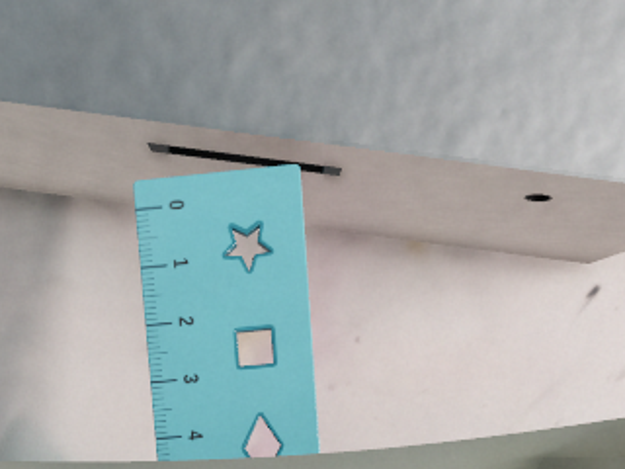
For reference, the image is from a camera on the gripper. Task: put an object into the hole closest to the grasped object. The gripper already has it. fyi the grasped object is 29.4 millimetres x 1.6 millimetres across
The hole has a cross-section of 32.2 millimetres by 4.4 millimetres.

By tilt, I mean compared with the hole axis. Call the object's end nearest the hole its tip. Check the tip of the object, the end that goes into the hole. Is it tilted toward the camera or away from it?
Away from it
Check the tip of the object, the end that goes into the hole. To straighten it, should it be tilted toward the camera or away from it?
Toward the camera
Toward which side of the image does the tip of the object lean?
Left
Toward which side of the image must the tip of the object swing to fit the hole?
Right
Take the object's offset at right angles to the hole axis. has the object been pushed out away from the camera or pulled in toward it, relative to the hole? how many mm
pulled in toward the camera, 19.2 mm
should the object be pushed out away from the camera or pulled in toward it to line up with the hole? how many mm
pushed out away from the camera, 19.2 mm
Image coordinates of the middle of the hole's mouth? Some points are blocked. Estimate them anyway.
(245, 159)
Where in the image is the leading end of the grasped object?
(216, 174)
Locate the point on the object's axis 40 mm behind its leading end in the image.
(234, 404)
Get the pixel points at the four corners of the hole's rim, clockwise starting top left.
(164, 145), (324, 166), (322, 173), (168, 153)
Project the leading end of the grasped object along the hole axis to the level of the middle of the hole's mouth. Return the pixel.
(221, 119)
